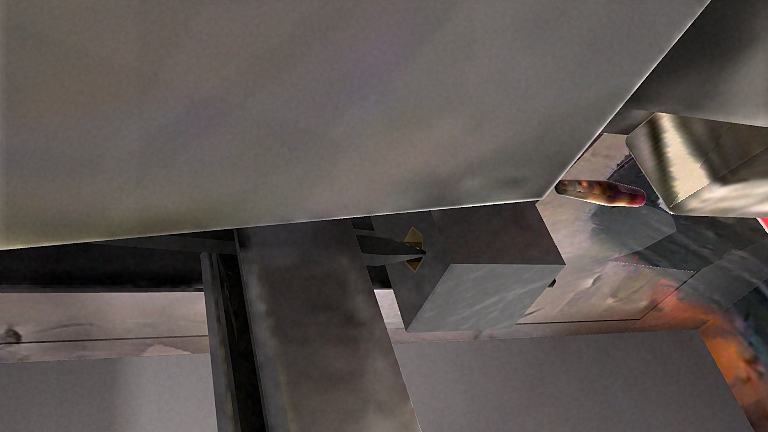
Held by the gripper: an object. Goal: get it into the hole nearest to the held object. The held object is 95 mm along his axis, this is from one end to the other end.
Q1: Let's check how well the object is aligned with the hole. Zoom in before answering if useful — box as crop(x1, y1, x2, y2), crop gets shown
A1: crop(330, 160, 500, 330)
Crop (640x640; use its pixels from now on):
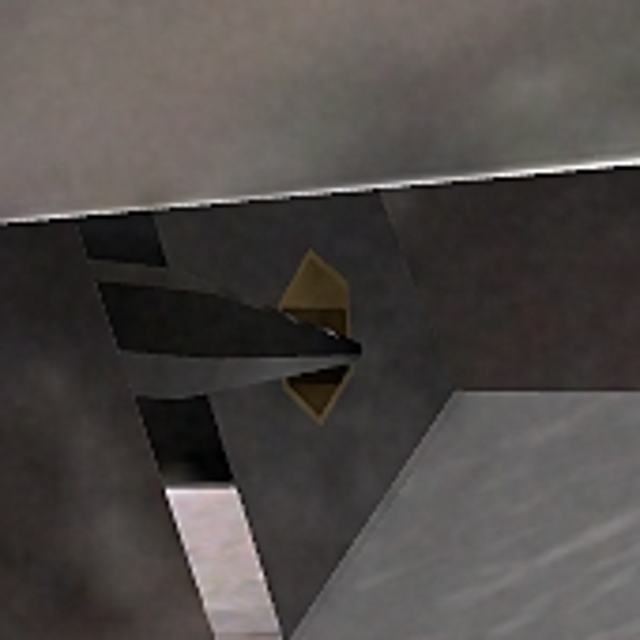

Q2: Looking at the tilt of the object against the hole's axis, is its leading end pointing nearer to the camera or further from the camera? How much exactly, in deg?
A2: Further, 12°

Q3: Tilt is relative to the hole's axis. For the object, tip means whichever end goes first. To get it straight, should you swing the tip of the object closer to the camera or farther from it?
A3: closer

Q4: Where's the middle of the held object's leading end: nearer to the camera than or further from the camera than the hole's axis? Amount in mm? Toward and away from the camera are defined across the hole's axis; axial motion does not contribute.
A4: Nearer, 9.1 mm

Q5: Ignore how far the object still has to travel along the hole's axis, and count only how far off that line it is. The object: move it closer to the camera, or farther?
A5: Farther

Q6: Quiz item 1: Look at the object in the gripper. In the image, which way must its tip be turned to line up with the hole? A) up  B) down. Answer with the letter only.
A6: A

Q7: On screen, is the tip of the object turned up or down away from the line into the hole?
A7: down

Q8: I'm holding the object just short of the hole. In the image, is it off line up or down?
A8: down

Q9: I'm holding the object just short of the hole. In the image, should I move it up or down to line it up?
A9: up

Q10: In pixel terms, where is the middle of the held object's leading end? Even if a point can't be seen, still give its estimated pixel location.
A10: (359,351)

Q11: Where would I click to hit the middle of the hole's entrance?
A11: (315,337)

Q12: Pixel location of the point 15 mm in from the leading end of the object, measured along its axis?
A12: (164,332)

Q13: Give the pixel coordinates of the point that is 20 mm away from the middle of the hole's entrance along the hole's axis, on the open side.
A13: (30,331)

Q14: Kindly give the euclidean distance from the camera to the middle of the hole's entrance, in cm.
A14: 16.7 cm

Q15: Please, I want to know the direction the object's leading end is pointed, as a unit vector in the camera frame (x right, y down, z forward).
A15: [0.80, 0.11, 0.59]

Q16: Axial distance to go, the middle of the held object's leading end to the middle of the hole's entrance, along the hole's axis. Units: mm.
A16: 1.5 mm

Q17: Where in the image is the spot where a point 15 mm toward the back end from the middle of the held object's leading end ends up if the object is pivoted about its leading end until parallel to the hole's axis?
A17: (138,348)

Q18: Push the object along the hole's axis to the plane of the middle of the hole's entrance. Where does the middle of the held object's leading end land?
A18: (381,352)

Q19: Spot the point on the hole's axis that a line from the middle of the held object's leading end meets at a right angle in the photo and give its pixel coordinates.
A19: (294,336)

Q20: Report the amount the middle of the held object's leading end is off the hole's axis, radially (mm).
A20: 9.2 mm
